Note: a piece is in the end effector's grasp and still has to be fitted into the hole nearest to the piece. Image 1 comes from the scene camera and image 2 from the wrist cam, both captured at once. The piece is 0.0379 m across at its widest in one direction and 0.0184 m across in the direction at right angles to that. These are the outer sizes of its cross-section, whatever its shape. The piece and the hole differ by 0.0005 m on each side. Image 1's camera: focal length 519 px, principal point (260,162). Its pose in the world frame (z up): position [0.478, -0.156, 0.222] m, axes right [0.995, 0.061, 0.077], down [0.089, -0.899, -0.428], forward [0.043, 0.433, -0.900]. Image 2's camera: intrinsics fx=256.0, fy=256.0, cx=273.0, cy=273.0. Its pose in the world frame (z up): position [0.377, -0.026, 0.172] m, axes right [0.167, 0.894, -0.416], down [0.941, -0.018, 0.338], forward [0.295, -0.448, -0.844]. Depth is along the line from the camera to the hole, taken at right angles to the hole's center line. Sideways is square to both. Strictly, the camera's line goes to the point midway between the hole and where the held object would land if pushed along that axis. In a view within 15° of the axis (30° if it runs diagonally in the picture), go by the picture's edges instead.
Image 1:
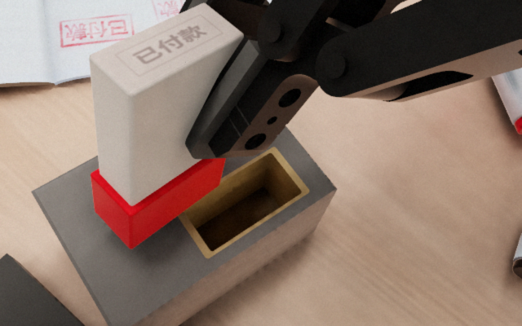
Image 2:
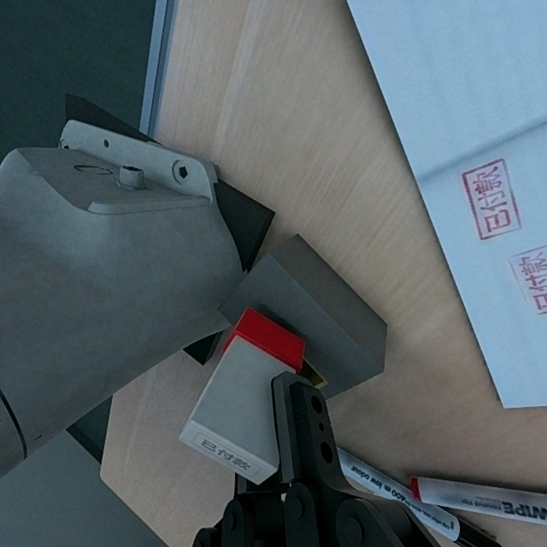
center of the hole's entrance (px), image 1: (242,199)
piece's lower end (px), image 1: (159,197)
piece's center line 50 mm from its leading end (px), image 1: (167,92)
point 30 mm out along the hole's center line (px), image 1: (247,163)
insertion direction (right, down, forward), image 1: [-0.08, 0.43, 0.90]
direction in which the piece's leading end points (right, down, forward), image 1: [-0.19, 0.58, 0.79]
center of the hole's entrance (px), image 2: (291,363)
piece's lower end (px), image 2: (269,334)
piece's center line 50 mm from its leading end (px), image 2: (241,413)
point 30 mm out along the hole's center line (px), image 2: (271,400)
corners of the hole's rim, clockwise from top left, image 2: (261,348), (279,333), (324,380), (303,392)
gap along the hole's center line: 10 mm
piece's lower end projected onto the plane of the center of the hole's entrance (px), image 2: (276,325)
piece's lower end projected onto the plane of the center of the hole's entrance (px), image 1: (162,208)
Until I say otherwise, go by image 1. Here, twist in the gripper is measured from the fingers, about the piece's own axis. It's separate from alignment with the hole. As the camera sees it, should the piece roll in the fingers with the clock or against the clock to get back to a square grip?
with the clock
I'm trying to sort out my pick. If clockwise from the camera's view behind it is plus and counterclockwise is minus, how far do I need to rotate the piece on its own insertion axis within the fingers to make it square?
16°
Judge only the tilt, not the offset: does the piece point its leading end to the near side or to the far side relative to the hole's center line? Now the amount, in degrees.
near side, 10 degrees
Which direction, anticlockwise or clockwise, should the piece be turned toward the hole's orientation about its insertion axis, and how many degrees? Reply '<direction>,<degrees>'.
clockwise,9
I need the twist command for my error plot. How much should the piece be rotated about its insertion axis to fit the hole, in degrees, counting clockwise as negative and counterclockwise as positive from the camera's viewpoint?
-9°
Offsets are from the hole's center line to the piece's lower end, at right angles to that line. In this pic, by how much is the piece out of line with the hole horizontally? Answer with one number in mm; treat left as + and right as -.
+28 mm
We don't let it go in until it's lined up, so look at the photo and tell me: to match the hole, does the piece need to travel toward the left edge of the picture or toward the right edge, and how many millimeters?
Toward the right edge, 28 mm
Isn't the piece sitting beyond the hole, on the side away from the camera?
No
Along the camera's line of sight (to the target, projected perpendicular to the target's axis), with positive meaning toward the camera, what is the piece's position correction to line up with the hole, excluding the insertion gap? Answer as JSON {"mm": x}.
{"mm": -1}
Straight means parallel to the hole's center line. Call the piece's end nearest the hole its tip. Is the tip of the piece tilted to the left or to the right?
The tip is tilted to the left.
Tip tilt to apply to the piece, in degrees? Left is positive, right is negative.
-8°
